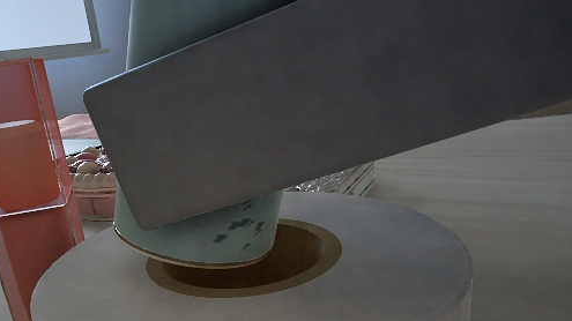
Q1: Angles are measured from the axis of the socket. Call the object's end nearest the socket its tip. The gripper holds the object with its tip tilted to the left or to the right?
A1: The tip is tilted to the left.
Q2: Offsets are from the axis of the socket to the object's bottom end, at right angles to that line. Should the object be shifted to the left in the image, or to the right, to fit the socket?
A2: It should be shifted to the right.
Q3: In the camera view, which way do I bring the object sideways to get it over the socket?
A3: To the right
